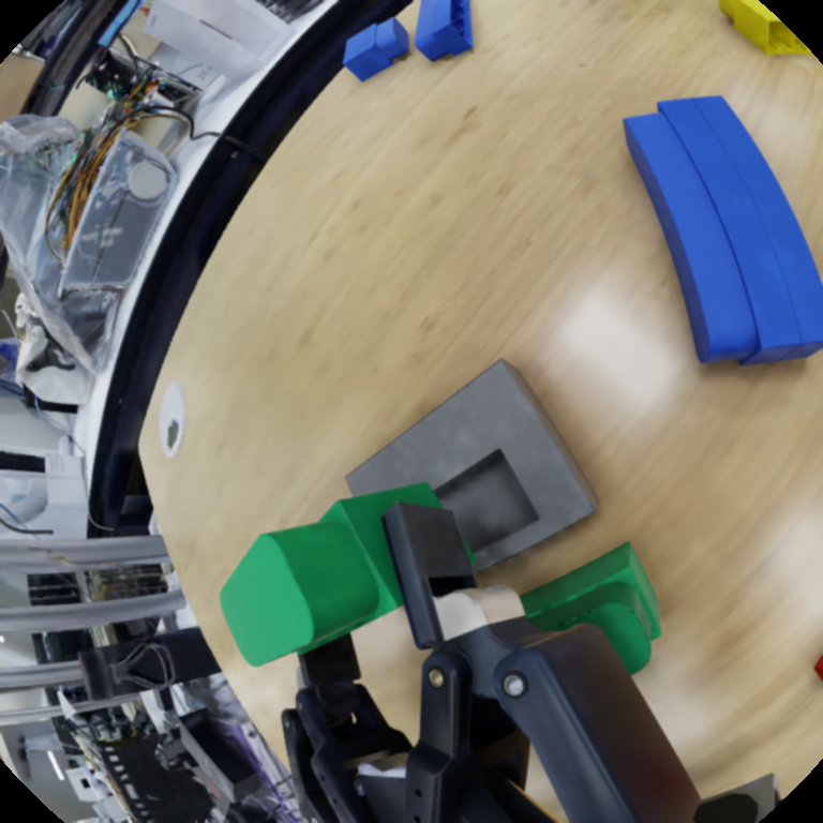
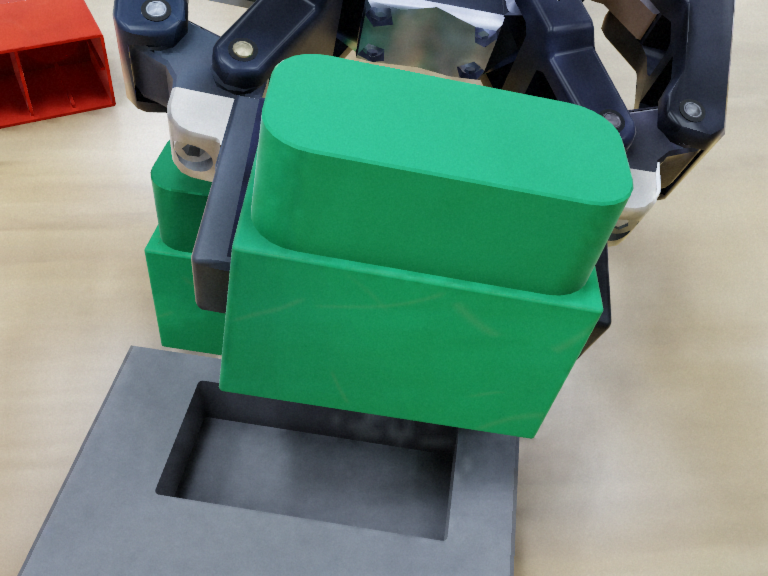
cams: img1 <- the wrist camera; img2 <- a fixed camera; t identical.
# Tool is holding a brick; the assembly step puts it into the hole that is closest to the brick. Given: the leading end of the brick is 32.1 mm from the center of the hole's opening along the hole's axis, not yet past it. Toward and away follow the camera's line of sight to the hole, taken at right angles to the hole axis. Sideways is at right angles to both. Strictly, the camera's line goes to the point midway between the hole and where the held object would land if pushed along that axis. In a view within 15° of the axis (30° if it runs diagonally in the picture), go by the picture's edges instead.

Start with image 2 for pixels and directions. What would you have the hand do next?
Tilt the brick's tail end 8° to the left, pivoting on its leading end. Roll it 6° clockwise, as seen from its tail end. Move the brick 14.1 mm to the left and 2.8 mm toward the viewer. Then push it straight in.
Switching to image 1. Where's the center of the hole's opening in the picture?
(456, 520)
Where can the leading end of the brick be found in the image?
(395, 560)
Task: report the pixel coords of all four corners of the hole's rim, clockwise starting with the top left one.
(387, 518), (499, 447), (540, 519), (417, 580)
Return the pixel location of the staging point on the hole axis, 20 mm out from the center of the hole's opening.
(433, 529)
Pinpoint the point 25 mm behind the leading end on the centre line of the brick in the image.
(344, 581)
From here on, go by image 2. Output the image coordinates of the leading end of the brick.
(383, 355)
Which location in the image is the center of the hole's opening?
(314, 455)
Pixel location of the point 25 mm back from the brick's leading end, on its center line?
(408, 270)
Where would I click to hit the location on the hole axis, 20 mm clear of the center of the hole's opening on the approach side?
(314, 400)
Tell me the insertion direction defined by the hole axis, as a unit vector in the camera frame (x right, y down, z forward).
[-0.06, 0.72, 0.69]
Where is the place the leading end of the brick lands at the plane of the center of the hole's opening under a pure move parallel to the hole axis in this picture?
(375, 447)
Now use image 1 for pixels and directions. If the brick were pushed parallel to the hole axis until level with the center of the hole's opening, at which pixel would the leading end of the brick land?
(437, 543)
